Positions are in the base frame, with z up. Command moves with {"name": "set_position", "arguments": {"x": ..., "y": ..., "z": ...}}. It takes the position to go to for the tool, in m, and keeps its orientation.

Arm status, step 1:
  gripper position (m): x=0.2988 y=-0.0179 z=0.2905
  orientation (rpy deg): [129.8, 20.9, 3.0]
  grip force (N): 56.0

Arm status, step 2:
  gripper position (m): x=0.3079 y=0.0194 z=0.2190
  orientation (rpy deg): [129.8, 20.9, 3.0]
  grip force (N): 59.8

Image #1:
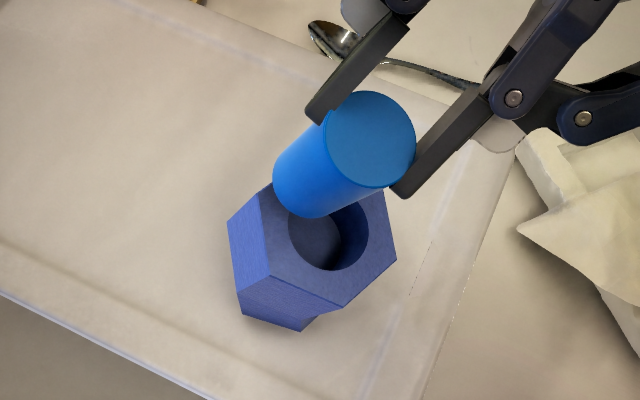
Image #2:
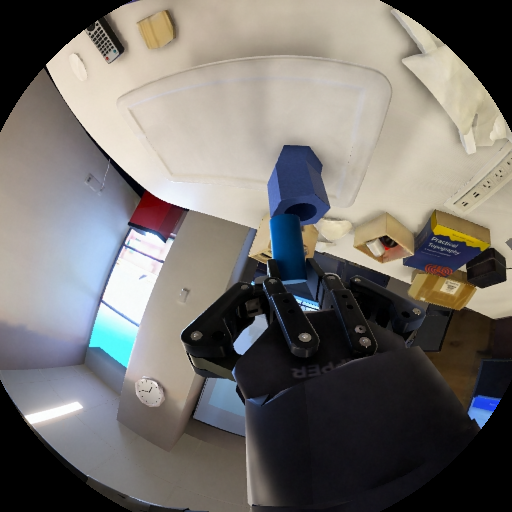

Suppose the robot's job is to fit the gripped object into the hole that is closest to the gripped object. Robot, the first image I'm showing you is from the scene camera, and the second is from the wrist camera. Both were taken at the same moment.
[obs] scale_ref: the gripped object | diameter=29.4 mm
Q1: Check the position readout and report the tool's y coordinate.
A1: 0.0194

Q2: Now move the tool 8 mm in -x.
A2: {"name": "set_position", "arguments": {"x": 0.2999, "y": 0.0194, "z": 0.2190}}
